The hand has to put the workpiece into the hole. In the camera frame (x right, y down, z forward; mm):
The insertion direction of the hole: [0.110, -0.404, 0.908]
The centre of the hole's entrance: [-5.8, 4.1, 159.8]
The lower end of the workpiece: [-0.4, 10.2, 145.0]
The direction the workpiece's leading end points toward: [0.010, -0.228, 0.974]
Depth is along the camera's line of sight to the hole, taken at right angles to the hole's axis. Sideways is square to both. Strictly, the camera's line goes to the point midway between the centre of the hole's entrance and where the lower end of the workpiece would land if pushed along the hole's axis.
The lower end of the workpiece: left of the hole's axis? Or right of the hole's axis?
right
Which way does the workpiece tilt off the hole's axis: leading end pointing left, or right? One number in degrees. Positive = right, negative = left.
-2.7
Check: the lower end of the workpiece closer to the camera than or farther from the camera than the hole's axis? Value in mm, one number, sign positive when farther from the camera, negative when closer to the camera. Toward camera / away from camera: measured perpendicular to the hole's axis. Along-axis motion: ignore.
-2.2
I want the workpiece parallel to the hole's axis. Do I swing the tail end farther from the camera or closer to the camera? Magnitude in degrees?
farther, 11.9°
